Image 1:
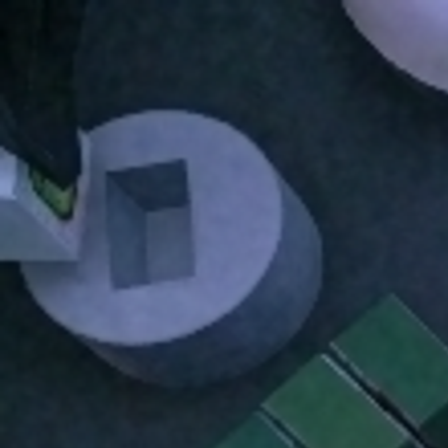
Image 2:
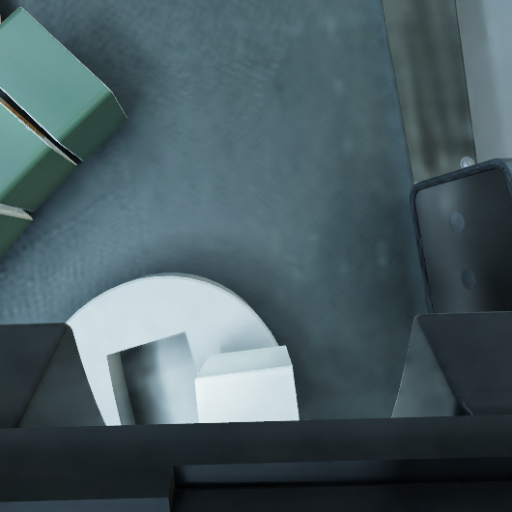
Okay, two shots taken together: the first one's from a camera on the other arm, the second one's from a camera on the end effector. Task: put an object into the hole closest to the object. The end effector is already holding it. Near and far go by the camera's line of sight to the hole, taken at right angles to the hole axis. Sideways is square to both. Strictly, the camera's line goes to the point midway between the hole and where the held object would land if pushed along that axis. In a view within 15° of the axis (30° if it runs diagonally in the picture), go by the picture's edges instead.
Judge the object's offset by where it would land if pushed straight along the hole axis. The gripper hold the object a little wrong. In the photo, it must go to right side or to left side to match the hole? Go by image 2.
Left side
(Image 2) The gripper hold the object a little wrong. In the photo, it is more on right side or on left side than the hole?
Right side
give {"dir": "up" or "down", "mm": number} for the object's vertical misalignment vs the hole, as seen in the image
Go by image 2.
{"dir": "down", "mm": 0.9}
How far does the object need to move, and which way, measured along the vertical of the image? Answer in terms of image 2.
0.9 mm toward the top
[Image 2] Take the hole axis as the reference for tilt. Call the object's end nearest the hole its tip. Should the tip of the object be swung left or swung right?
It should be swung left.
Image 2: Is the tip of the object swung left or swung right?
It's swung right.
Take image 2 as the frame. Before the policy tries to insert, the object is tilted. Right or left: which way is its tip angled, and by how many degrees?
Right, 5.3 degrees
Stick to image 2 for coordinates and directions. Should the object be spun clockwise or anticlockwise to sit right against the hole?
anticlockwise
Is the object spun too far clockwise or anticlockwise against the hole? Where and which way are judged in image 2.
clockwise
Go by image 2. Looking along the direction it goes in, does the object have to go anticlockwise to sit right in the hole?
Yes
